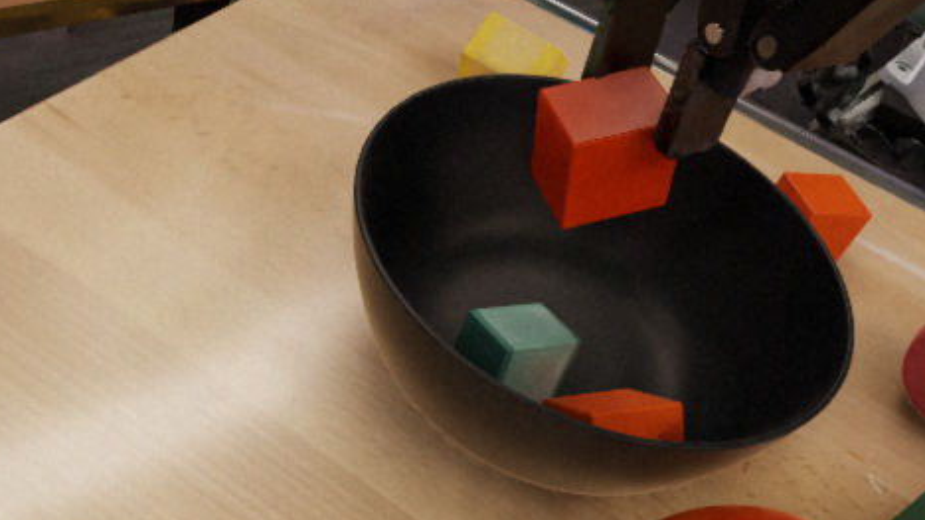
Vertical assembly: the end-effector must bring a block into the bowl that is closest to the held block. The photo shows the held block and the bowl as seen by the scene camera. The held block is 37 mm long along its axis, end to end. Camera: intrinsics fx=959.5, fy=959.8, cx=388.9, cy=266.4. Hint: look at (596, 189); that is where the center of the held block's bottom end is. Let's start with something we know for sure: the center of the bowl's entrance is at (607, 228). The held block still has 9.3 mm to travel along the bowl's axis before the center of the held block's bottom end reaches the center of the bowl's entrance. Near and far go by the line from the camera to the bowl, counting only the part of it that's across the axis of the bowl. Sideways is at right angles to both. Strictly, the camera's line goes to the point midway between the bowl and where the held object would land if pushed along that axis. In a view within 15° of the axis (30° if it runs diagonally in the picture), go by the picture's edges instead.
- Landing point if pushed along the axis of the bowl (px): (586, 209)
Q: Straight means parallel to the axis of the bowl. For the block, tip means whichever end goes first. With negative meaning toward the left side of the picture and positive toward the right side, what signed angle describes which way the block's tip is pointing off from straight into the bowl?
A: +12°
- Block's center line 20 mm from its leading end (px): (604, 144)
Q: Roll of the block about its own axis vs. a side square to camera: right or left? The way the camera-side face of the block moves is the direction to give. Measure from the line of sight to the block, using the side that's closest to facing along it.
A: Right
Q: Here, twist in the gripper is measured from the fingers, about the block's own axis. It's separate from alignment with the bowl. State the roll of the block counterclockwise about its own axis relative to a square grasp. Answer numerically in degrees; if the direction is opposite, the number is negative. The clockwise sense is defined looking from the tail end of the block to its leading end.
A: -12
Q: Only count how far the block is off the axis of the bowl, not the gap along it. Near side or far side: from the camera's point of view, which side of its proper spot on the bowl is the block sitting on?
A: Far side
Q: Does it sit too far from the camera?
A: Yes.
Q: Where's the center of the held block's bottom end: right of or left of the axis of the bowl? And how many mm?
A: 9.0 mm left
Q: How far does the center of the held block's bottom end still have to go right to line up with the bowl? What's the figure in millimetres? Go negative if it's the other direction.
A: +9.0
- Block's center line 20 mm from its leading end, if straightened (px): (620, 142)
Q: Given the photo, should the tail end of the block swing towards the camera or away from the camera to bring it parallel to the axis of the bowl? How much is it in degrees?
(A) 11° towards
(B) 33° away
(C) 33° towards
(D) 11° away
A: D
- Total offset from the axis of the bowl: 9.9 mm
